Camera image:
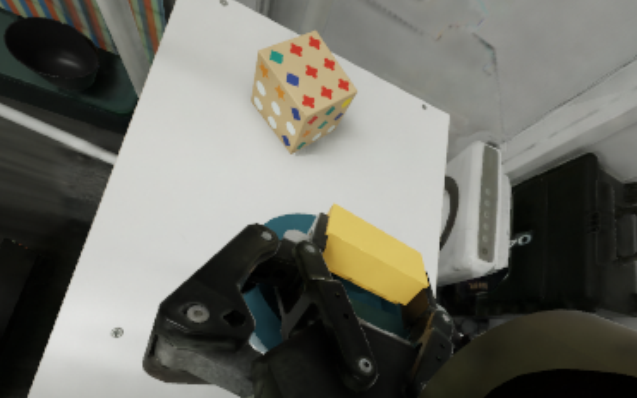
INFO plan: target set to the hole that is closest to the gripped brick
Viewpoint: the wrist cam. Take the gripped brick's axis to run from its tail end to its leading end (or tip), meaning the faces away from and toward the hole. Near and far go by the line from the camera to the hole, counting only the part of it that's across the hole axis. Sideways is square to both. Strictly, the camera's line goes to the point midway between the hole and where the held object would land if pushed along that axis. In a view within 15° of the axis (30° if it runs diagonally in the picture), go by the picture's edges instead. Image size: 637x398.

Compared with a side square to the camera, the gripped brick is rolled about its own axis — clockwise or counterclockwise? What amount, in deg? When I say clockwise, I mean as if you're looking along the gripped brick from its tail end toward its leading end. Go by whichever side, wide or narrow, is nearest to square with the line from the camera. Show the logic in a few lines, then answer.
Across its leading end, its midline runs from (315, 249) to (397, 291)
Square to the camera, that would run from (320, 240) to (395, 301)
So it's rolled about 21° counterclockwise
Answer: counterclockwise, 21°
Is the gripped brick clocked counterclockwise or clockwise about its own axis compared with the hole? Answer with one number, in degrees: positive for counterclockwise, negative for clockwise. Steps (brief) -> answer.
Across its leading end, its midline runs from (315, 249) to (397, 291)
Matched to the hole, that would run from (314, 252) to (396, 288)
So it's rolled about 6° clockwise
Answer: -6
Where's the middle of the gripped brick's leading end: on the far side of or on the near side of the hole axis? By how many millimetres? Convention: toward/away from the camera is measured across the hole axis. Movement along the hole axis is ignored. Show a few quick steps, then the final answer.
Leading end at (358, 271), hole at (351, 279)
Gap along the axis ≈ 6.7 mm
Pushed straight in, it lands at (352, 278)
Its miss has a component of 1.4 px to the far side
Scale that way ≈ 0.91 px/mm
Offset = 1.4 / 0.91 = 1.5 mm
Answer: far side, 1.5 mm
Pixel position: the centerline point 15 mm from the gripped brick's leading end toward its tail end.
(371, 254)
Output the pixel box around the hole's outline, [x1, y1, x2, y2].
[300, 243, 398, 316]
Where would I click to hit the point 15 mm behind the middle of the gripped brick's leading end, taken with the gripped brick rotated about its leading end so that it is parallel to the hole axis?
(371, 254)
